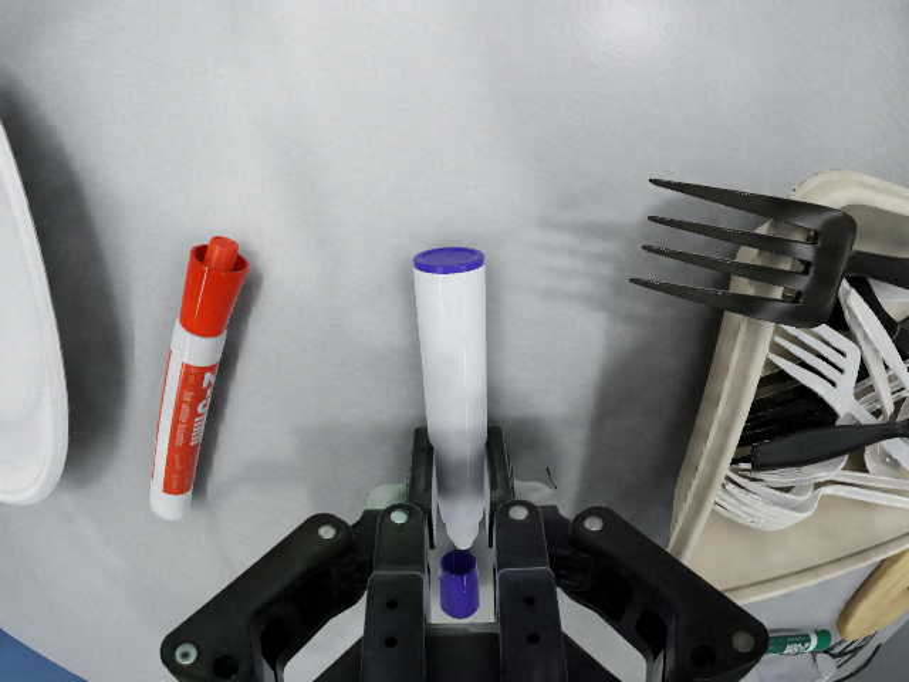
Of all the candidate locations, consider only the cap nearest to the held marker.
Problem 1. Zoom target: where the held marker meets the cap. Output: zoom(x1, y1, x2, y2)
zoom(390, 470, 540, 620)
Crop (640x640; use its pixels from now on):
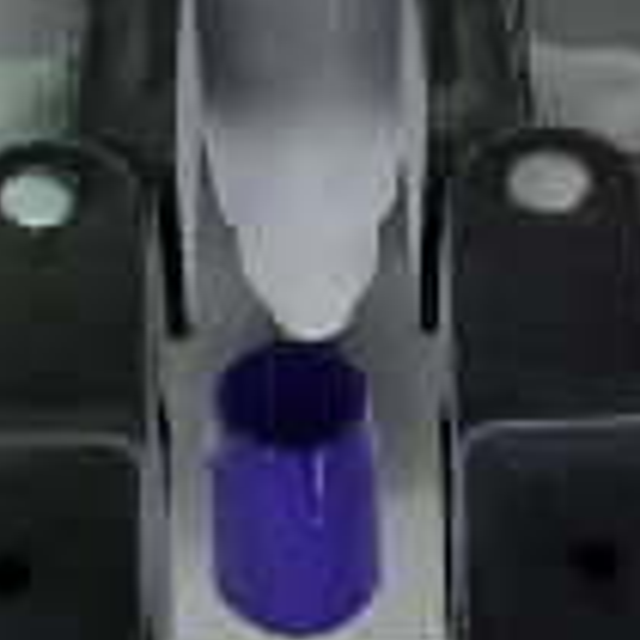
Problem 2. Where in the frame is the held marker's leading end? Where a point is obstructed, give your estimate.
[319, 351]
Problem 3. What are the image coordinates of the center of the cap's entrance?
[290, 396]
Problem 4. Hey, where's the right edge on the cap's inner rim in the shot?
[357, 393]
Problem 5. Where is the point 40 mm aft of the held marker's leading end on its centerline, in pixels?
[303, 40]
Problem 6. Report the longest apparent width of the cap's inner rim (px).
133 px
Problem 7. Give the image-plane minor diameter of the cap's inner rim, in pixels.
100 px
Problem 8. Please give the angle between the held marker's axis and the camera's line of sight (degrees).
38 deg
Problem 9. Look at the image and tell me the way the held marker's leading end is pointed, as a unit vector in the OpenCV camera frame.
[0.05, 0.90, 0.44]
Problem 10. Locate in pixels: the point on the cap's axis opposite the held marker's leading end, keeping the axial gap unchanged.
[289, 351]
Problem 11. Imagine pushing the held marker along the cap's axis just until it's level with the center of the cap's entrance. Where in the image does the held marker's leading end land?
[320, 396]
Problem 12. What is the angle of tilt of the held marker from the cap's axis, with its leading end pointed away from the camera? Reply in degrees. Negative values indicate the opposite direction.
+1
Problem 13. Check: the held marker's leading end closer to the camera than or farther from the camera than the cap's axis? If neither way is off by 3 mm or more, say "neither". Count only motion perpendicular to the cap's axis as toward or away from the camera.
neither
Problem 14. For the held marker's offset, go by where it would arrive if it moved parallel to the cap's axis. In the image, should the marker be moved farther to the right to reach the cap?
No
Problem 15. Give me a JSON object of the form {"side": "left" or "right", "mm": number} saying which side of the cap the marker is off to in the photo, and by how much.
{"side": "right", "mm": 2.8}
